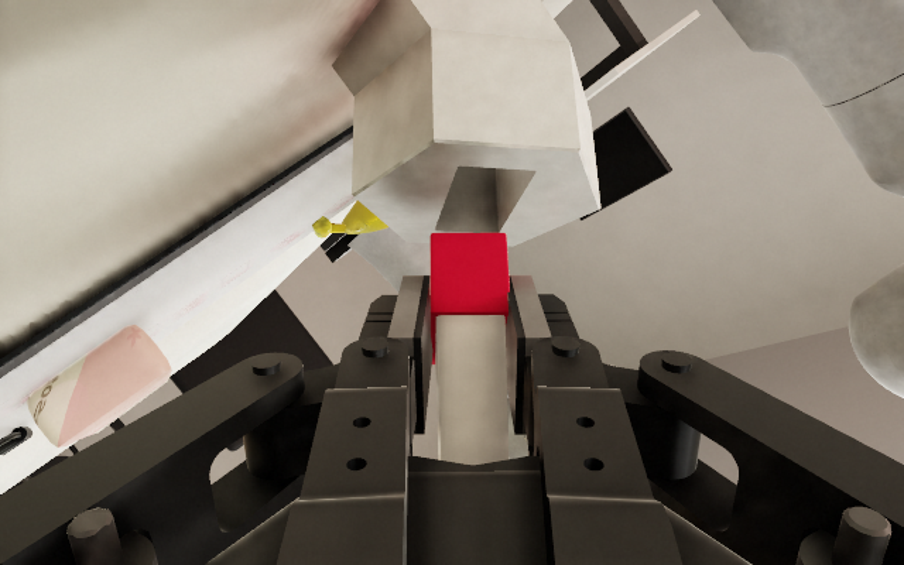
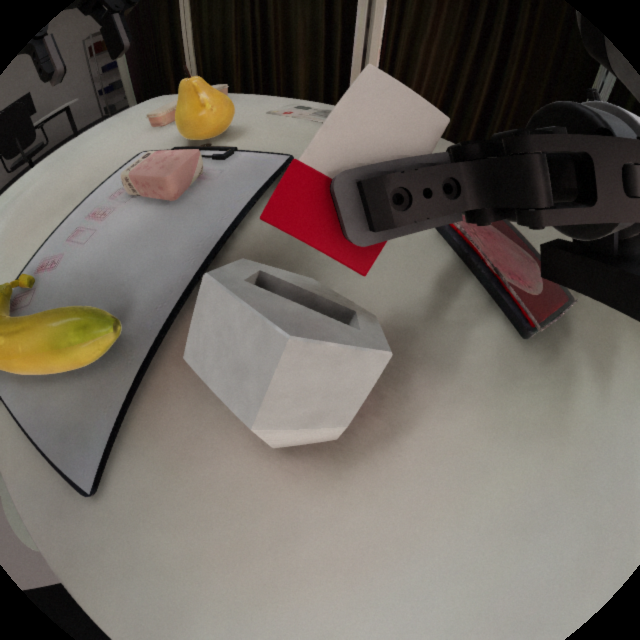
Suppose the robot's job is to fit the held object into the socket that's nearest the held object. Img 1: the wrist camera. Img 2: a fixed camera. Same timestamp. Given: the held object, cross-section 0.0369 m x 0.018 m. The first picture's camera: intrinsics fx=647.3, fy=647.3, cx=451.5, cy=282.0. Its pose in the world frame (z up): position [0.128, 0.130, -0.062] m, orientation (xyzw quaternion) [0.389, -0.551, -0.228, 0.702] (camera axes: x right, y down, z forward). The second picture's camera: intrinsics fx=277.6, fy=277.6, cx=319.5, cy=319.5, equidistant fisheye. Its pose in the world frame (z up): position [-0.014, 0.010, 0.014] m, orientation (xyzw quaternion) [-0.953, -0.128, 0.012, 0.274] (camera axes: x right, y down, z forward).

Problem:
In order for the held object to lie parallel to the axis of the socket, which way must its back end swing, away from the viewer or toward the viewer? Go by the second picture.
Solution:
Toward

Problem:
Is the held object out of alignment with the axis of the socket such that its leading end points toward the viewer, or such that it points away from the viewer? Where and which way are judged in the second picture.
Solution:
Toward

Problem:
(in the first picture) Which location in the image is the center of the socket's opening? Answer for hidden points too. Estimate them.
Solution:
[480, 203]

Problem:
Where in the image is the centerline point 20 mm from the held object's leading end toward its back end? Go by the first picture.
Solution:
[466, 339]

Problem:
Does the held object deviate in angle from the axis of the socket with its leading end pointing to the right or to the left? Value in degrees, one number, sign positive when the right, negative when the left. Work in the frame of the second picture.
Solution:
-6

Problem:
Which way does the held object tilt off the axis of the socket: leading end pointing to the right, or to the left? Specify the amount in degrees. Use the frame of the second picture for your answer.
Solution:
Left, 6°

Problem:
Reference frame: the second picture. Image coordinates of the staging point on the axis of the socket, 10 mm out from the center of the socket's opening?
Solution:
[317, 269]

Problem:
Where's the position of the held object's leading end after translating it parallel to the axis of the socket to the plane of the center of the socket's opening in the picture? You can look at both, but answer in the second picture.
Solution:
[293, 288]

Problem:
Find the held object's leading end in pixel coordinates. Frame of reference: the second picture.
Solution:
[312, 244]

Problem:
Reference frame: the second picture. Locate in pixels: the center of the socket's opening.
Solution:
[305, 297]

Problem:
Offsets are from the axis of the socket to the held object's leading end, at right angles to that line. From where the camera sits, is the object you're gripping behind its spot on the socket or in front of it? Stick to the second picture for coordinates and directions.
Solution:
Behind

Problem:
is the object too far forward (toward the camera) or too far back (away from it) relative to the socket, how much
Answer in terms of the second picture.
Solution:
too far back, 4.0 mm

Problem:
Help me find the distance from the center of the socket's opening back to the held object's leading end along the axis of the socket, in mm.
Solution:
16.1 mm

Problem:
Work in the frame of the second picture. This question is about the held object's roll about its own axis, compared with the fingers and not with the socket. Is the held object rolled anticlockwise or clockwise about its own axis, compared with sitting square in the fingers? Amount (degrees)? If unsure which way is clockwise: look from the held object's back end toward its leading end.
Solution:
Clockwise, 3°

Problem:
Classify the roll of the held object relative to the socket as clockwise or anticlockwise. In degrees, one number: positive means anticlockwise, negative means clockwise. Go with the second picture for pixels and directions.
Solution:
8

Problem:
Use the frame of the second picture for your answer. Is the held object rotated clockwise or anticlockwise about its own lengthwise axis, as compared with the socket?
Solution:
Anticlockwise

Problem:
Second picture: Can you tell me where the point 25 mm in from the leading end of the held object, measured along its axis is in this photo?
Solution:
[350, 180]

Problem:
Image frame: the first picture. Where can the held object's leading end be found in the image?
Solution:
[464, 267]

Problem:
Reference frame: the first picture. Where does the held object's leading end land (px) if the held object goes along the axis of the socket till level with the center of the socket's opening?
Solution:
[462, 210]

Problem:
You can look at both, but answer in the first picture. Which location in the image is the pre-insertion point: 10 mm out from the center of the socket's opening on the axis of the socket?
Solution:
[482, 238]

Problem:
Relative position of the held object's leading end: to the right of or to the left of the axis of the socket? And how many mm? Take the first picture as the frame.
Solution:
Left, 4.8 mm

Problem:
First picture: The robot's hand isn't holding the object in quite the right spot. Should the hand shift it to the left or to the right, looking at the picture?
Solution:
It should shift it to the right.

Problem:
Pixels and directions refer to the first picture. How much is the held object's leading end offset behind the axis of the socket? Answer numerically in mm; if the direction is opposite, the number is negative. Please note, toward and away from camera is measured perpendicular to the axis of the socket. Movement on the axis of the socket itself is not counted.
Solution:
3.9

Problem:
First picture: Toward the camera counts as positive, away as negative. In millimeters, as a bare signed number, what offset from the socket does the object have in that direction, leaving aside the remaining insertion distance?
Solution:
-3.9
